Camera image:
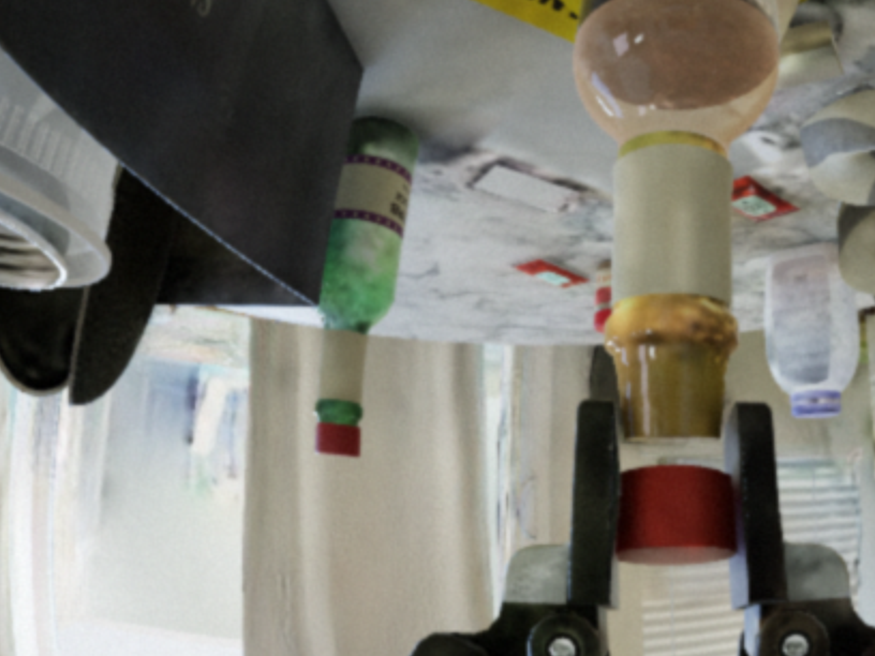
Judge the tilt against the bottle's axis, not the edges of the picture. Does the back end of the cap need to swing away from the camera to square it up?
Yes
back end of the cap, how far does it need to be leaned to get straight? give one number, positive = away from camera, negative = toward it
+15°
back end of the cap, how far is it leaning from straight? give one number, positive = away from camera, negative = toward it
-15°
